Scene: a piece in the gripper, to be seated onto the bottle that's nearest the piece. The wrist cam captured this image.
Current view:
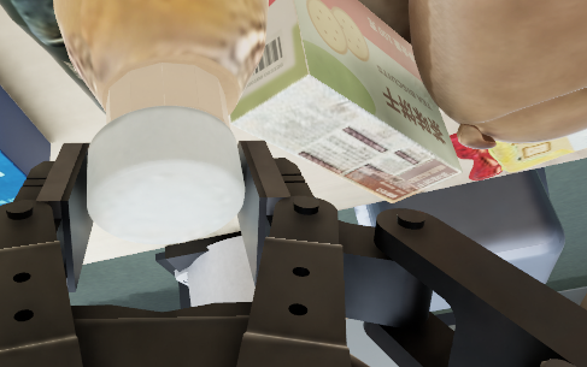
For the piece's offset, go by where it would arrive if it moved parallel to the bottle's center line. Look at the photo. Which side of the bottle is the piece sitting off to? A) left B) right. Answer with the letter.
A
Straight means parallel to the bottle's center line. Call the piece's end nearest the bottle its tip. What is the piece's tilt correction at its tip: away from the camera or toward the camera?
The tip needs 5.4° toward the camera.
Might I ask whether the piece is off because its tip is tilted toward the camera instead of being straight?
No
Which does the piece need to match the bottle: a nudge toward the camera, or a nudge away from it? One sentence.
It needs a nudge away from the camera.
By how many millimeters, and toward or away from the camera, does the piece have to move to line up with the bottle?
2.1 mm away from the camera.
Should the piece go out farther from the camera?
Yes
